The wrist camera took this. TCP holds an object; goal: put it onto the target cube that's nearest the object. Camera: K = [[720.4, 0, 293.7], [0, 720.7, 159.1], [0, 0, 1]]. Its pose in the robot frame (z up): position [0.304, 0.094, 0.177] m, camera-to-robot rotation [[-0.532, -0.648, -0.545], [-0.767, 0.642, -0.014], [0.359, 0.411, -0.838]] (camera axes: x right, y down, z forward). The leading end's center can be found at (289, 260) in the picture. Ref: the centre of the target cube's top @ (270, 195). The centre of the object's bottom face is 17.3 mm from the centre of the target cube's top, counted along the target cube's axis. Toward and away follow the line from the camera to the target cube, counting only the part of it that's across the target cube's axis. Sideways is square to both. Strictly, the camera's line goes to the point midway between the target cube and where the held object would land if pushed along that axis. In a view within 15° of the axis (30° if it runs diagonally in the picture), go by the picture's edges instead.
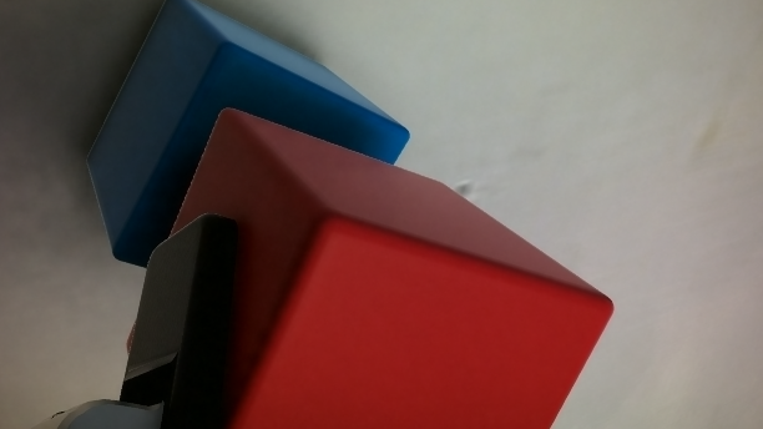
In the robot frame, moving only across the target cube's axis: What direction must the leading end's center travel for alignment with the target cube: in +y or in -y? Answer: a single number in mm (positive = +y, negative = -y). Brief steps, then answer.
Move right ≈ 4.3 mm, along [-0.10, -0.99, 0.00]
Move away from the camera ≈ -3.3 mm, along [-0.99, 0.10, 0.00]
y: 4.3 × -0.99 + -3.3 × 0.1 = -4.6 mm
Answer: -4.6
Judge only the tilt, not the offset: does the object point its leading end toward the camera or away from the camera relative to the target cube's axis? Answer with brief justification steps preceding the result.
If it were straight, the object would be seen about 39° from end-on
It's seen about 33° from end-on
Its back end leans 39 - 33 = 6° toward the camera, so its leading end points away from the camera
Answer: away
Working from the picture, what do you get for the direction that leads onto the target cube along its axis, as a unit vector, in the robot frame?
[0.00, 0.00, -1.00]
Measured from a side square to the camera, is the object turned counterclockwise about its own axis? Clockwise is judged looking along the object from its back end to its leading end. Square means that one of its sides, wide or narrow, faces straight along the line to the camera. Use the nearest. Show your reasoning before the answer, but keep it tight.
Across its leading end, its midline runs from (241, 367) to (341, 145)
Square to the camera, that would run from (185, 336) to (391, 186)
So it's rolled about 34° counterclockwise
Answer: yes
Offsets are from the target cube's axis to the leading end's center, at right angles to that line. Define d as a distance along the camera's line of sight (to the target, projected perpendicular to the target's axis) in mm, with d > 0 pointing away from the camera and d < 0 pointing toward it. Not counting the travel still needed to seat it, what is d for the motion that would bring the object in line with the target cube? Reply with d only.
-3.3
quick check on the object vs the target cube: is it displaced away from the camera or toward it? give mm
away from the camera, 3.3 mm
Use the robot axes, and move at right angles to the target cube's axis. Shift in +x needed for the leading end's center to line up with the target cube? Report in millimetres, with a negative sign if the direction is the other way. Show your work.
Move right ≈ 4.3 mm, along [-0.10, -0.99, 0.00]
Move away from the camera ≈ -3.3 mm, along [-0.99, 0.10, 0.00]
x: 4.3 × -0.1 + -3.3 × -0.99 = 2.8 mm
Answer: 2.8
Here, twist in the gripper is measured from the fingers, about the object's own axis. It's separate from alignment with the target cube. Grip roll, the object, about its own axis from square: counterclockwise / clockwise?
counterclockwise
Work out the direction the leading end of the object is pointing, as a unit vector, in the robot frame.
[-0.10, 0.03, -0.99]
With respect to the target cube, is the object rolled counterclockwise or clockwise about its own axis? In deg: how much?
counterclockwise, 5 degrees
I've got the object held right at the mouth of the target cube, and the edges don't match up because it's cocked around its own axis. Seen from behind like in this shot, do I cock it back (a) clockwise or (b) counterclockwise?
a
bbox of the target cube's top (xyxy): [110, 41, 416, 316]
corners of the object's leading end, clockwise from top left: (221, 102), (443, 181), (345, 387), (122, 345)
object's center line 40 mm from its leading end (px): (378, 384)
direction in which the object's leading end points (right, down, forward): [-0.33, -0.32, 0.89]
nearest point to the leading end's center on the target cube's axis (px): (300, 236)
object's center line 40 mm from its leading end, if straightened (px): (386, 403)
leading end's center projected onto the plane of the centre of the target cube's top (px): (261, 217)
